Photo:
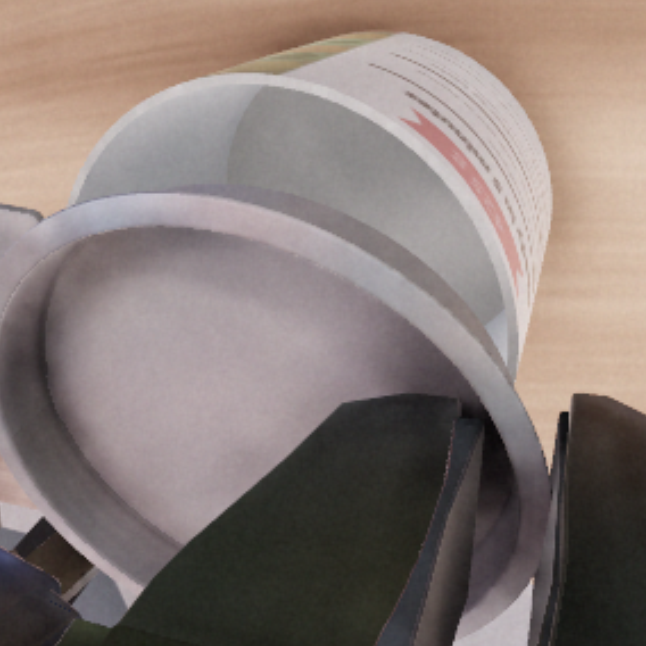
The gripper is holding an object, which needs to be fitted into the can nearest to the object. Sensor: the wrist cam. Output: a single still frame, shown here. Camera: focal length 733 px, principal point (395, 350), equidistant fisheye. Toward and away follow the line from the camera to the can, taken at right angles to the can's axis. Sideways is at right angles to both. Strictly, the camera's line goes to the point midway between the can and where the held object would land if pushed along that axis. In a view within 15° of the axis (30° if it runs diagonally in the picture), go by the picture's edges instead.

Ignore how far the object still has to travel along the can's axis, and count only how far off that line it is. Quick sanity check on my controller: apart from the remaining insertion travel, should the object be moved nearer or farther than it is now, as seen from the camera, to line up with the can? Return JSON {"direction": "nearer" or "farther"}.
{"direction": "nearer"}
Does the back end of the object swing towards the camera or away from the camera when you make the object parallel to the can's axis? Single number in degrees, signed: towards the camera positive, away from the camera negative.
3
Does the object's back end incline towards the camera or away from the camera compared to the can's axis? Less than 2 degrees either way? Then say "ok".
Away
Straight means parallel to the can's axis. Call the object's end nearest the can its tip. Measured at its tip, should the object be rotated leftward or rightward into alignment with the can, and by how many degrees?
Rightward, 6°
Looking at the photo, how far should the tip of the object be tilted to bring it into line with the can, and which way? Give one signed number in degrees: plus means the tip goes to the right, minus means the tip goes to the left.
6°
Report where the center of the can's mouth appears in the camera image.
(262, 329)
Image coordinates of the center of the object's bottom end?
(264, 423)
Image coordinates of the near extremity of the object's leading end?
(417, 250)
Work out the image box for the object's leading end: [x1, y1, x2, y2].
[47, 183, 523, 585]
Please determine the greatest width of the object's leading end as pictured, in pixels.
508 px
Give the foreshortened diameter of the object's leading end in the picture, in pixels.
361 px
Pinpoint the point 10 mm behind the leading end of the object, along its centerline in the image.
(232, 484)
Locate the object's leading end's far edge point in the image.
(171, 530)
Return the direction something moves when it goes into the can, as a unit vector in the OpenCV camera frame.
[0.26, -0.48, 0.84]
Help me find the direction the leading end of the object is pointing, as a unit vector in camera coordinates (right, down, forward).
[0.21, -0.57, 0.80]
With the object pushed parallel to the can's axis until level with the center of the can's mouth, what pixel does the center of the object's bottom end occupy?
(296, 378)
